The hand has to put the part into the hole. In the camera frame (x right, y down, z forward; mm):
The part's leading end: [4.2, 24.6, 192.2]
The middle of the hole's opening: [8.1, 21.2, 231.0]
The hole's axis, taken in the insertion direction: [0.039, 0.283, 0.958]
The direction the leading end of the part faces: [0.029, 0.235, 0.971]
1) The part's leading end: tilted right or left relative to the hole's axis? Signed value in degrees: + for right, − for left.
-1
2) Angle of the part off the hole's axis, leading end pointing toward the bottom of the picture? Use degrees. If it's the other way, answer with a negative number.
-3
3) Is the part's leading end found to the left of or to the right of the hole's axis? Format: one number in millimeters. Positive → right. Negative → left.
-2.5
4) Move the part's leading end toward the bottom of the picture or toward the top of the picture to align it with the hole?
up
